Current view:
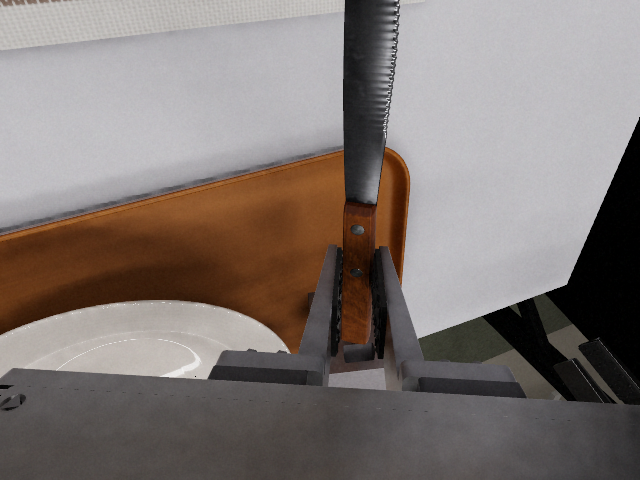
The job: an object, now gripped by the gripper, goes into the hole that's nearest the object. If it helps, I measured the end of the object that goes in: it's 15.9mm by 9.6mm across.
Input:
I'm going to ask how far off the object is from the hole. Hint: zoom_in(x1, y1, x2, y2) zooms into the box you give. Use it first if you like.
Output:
zoom_in(260, 250, 420, 410)
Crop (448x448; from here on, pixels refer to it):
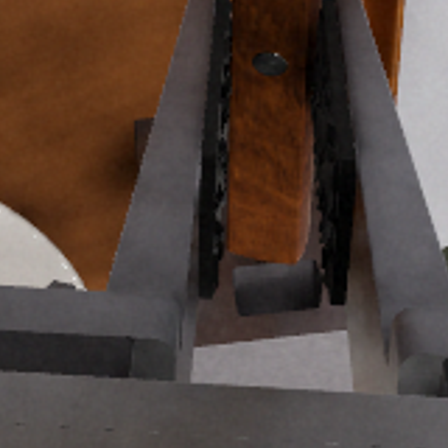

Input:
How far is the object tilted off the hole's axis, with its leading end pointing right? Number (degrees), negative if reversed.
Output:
-3

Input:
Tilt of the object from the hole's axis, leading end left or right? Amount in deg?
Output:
3° left

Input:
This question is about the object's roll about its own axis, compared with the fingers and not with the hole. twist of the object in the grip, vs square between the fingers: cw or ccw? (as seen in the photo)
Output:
cw

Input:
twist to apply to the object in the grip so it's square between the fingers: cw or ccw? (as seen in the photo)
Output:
ccw

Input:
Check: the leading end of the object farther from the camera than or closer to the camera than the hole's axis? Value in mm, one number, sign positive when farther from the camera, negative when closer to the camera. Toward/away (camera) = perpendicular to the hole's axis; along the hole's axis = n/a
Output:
-0.3

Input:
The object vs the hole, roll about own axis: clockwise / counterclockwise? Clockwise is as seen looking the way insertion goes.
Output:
Clockwise

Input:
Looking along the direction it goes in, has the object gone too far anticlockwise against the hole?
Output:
No

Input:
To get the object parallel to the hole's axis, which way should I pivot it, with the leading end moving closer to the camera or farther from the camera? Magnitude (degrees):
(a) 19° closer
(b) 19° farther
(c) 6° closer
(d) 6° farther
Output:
c

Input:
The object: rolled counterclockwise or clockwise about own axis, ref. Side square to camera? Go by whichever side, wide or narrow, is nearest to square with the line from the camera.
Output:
Clockwise

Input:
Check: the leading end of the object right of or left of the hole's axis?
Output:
Left

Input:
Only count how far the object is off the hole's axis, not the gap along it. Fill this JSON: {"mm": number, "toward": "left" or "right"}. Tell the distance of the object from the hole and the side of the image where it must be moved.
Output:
{"mm": 1.6, "toward": "right"}
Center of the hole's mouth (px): [278, 287]
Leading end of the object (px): [268, 243]
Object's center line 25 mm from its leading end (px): [271, 170]
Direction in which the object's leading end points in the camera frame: [0.04, 0.72, 0.69]
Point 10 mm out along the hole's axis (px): [277, 257]
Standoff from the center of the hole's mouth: 15.0 mm
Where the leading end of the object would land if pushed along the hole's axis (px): [271, 288]
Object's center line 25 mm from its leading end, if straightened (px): [263, 159]
